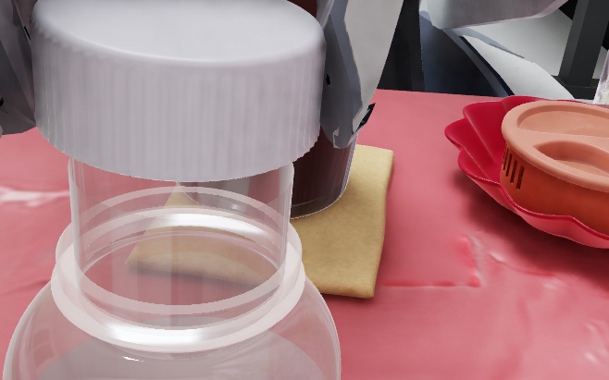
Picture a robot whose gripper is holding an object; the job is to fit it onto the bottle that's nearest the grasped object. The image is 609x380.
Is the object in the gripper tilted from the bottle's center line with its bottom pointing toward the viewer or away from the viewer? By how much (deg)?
toward, 1 deg
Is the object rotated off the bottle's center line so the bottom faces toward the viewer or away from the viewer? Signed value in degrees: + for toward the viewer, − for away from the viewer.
1
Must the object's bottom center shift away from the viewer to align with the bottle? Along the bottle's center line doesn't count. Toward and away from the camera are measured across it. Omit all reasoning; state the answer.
yes
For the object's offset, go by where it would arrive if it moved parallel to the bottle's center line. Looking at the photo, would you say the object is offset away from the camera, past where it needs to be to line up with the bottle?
No
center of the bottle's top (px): (185, 242)
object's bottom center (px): (185, 119)
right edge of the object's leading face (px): (318, 125)
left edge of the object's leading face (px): (36, 112)
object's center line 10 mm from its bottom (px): (186, 60)
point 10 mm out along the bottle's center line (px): (186, 195)
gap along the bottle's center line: 26.6 mm
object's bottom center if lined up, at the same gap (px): (187, 109)
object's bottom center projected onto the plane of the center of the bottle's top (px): (183, 254)
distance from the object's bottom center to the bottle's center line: 3.9 mm
